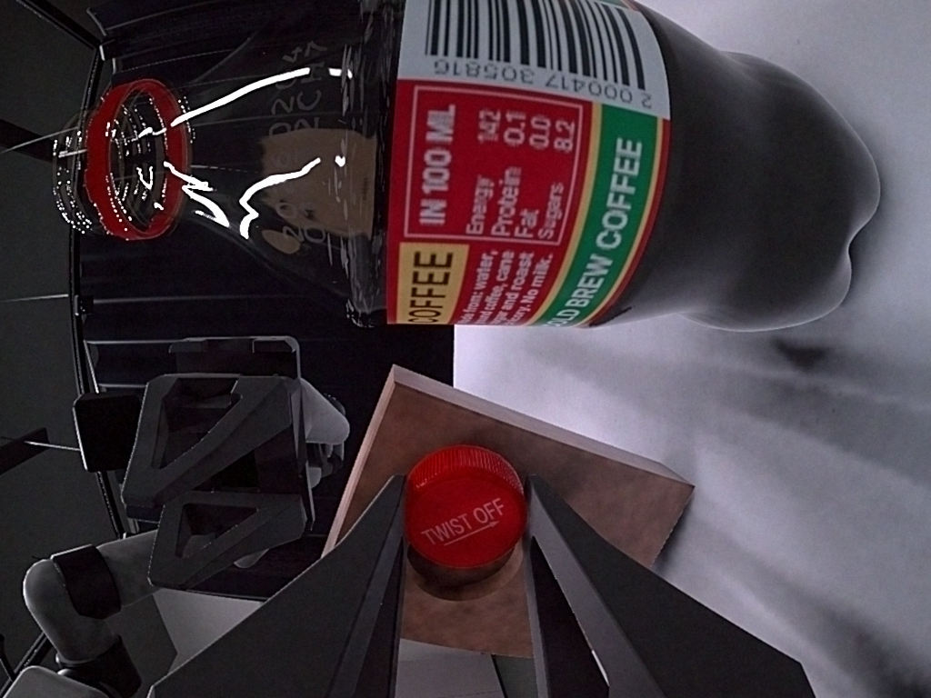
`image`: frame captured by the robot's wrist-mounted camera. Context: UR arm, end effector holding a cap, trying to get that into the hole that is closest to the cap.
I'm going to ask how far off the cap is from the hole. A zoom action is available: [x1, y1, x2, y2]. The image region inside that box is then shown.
[210, 268, 640, 698]
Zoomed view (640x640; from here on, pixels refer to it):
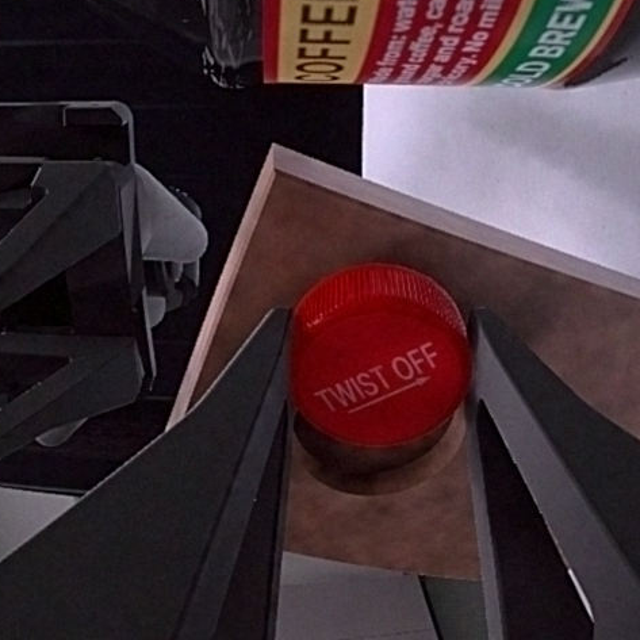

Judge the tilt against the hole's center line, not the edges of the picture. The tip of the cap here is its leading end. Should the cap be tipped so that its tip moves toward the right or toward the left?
Its tip should move toward the left.

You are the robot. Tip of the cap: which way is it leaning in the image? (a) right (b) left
a

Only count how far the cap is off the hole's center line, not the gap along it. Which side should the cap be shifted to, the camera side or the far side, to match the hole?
The far side, 22.9 mm.

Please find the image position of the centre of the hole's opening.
(381, 431)

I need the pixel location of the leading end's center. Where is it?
(376, 340)

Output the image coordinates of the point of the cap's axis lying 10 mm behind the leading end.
(378, 373)

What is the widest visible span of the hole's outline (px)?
176 px

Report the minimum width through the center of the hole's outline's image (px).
135 px

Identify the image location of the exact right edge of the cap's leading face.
(461, 319)

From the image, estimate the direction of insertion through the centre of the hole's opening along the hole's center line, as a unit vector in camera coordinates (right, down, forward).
[-0.17, -0.14, 0.98]

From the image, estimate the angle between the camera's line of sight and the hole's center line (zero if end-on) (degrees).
37.3°

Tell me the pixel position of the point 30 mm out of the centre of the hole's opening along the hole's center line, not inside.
(414, 537)

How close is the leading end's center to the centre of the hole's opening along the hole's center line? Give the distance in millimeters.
4.7 mm

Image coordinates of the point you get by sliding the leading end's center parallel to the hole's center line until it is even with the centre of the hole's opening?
(372, 328)

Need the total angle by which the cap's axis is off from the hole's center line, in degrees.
8.1°
